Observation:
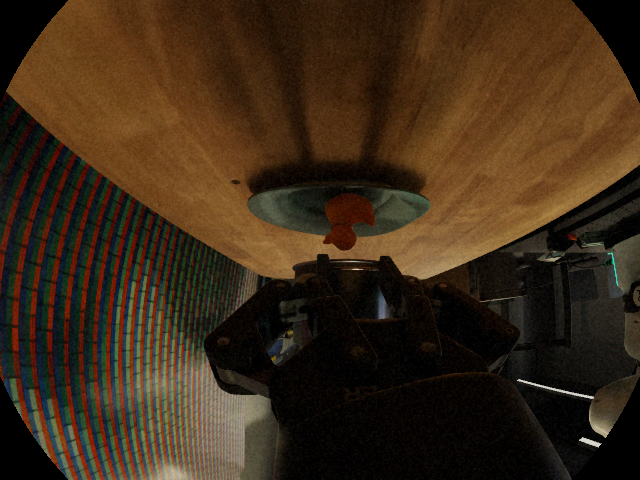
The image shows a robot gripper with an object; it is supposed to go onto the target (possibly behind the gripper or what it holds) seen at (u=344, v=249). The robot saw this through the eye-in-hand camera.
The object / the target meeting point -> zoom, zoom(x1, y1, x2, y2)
zoom(250, 170, 430, 350)
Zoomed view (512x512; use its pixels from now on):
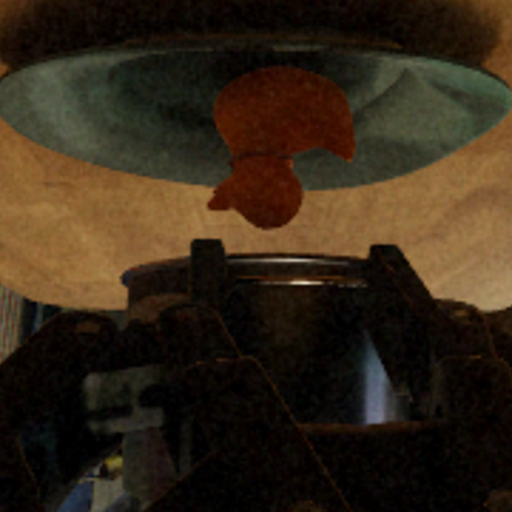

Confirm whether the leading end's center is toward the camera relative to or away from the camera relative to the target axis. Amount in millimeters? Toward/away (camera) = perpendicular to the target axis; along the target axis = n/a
Can't tell exactly from this view: somewhere between 9 mm toward and 7 mm away. A closer look or another angle would help.

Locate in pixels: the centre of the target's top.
(268, 224)

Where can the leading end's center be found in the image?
(267, 281)

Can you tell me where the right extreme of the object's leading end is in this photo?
(413, 279)

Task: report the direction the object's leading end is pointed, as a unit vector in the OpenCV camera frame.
[0.02, -0.96, 0.28]

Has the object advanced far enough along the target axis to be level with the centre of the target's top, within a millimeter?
No

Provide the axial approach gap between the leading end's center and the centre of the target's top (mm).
18

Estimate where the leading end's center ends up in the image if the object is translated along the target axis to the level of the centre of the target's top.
(268, 226)
